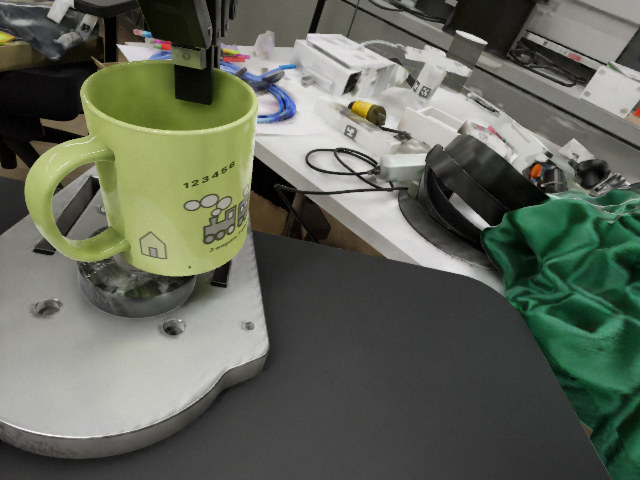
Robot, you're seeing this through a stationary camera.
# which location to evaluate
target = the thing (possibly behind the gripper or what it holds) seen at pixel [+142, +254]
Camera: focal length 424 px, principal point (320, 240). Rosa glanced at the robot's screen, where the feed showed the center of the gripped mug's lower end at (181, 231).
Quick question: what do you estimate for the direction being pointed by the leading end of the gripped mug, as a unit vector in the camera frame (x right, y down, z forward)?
[-0.17, 0.74, 0.65]
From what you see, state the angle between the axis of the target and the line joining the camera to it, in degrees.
47
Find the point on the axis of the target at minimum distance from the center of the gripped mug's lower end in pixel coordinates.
(143, 242)
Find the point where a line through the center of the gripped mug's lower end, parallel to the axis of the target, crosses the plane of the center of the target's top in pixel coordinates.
(180, 243)
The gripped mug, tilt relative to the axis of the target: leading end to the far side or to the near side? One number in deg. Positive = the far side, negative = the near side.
+2
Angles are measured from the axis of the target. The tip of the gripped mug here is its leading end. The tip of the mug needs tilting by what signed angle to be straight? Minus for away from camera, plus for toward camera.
+2°
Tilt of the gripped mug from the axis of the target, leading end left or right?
Right
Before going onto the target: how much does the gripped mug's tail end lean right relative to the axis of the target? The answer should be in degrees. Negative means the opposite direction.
-8
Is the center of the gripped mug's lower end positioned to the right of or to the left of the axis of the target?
Right
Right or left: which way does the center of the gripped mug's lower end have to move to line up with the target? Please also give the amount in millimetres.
22 mm left
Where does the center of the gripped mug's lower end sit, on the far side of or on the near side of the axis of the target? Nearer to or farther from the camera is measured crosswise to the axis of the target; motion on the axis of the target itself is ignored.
Far side
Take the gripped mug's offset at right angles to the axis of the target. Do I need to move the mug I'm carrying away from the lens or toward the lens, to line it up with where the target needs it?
I need to move it toward the lens.
